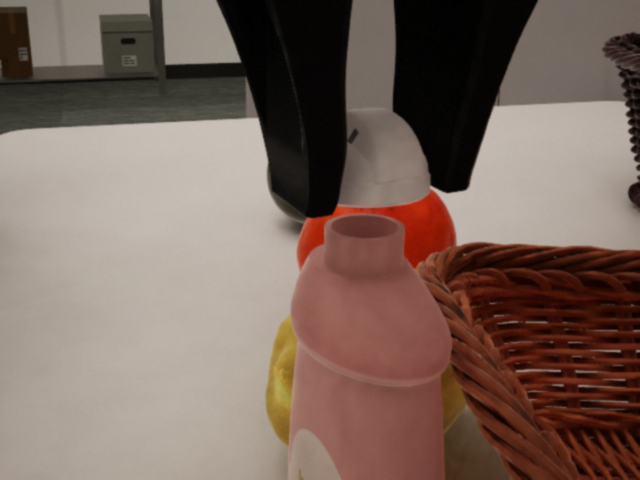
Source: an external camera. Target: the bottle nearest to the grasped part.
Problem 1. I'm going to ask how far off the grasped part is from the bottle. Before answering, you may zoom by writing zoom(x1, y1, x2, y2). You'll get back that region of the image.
zoom(280, 100, 480, 300)
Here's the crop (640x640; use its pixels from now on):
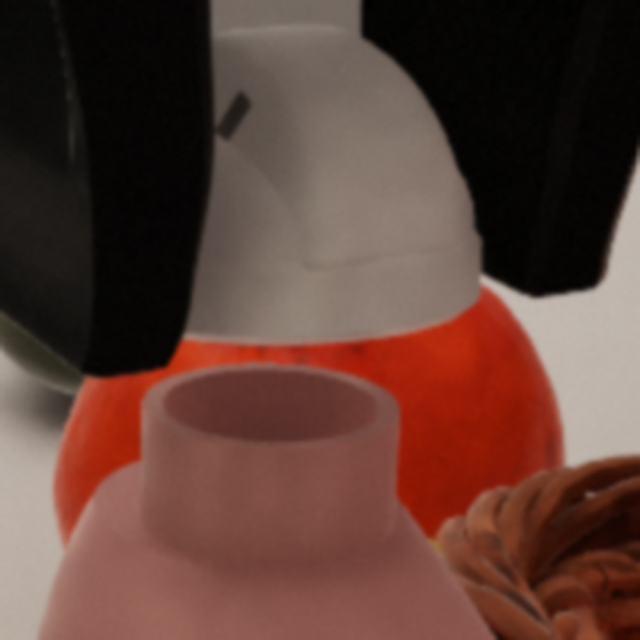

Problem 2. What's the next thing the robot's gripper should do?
Tilt the grasped part's rear end 5.3 degrees towards the camera, pivoting on its bottom. Shift the grasped part 3.6 mm away from the camera. Then guide it straight on.

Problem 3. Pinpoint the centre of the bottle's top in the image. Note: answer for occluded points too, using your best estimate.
(270, 404)

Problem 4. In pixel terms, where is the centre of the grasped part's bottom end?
(281, 302)

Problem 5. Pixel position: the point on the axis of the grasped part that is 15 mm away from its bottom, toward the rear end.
(280, 93)

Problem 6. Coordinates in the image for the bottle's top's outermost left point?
(140, 400)

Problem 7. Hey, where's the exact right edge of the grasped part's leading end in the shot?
(480, 301)

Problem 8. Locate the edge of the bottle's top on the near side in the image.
(268, 449)

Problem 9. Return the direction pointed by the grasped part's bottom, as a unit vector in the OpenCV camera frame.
[0.02, 0.96, 0.26]

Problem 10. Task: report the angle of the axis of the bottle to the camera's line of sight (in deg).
70.4 degrees

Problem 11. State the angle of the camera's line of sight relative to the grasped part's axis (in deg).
77.7 degrees

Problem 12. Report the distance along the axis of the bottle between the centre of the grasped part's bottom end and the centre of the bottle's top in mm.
9.0 mm

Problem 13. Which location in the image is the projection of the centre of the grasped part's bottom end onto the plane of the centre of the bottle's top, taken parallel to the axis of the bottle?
(277, 421)

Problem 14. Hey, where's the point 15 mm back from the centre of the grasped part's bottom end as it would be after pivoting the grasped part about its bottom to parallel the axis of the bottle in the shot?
(287, 97)

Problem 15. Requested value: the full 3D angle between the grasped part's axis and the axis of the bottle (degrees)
5.6 degrees
